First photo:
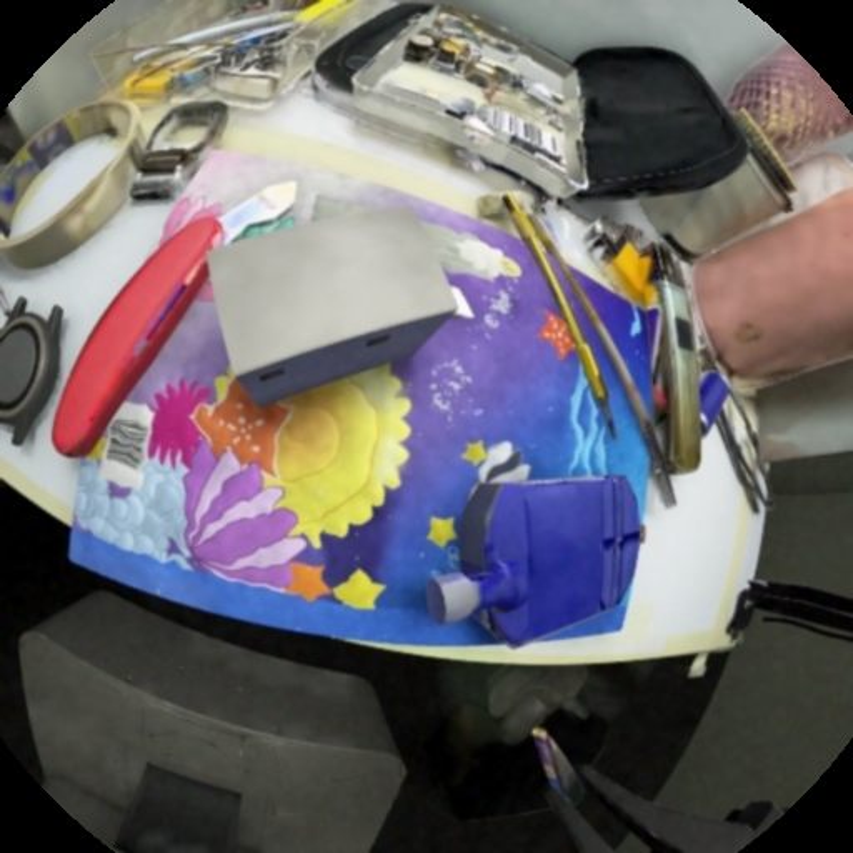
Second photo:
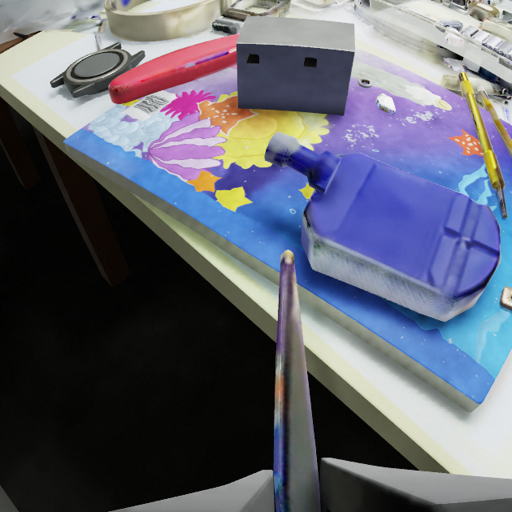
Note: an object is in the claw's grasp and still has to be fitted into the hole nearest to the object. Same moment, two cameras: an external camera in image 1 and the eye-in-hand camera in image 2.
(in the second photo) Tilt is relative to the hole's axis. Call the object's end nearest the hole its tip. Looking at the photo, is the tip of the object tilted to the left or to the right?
To the left.
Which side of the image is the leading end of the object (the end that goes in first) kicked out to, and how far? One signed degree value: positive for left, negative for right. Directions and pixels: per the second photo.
7°
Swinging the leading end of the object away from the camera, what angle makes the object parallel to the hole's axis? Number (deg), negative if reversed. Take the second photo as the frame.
13
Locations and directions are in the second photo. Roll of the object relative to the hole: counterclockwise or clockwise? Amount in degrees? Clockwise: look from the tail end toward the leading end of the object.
Unclear from this view: probably between 33° clockwise and 4° clockwise. A closer look or another angle would help.
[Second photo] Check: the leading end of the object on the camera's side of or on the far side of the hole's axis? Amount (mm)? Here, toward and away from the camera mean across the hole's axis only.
7 mm to the camera's side
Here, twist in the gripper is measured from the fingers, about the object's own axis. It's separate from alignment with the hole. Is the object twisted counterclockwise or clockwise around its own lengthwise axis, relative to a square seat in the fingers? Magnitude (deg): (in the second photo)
Hard to tell from this view: probably between 31° clockwise and 2° clockwise. A closer look or another angle would help.
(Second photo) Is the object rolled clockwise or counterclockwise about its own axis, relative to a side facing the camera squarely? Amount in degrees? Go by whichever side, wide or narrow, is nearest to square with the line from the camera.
Unclear from this view: probably between 33° clockwise and 4° clockwise. A closer look or another angle would help.
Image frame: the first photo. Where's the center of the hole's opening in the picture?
(378, 340)
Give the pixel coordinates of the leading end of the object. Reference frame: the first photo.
(539, 731)
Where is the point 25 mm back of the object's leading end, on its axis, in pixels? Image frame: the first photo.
(551, 754)
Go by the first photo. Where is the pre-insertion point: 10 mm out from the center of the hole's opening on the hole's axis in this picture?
(393, 382)
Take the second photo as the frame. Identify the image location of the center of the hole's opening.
(310, 62)
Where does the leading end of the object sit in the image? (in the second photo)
(287, 251)
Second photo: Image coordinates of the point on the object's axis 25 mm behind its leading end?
(291, 344)
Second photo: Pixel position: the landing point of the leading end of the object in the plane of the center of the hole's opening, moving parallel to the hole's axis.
(310, 48)
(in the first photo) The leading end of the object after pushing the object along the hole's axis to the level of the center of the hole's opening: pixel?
(382, 330)
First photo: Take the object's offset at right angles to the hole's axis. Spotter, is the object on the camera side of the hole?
Yes
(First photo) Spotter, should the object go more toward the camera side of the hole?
No
